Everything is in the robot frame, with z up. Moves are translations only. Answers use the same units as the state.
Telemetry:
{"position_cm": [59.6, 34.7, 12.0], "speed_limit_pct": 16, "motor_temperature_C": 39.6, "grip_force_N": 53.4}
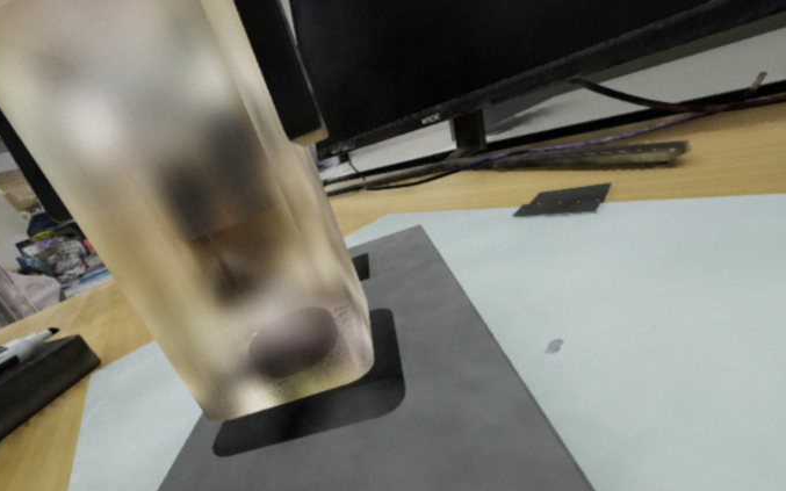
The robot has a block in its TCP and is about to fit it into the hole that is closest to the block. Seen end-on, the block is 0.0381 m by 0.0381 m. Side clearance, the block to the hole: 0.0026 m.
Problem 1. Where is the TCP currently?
[59.6, 34.7, 12.0]
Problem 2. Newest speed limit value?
16%
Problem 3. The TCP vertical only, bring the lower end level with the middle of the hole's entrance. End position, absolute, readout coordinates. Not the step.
[59.6, 34.7, 11.5]
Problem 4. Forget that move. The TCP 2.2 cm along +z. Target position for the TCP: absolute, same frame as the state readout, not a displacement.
[59.6, 34.7, 14.2]
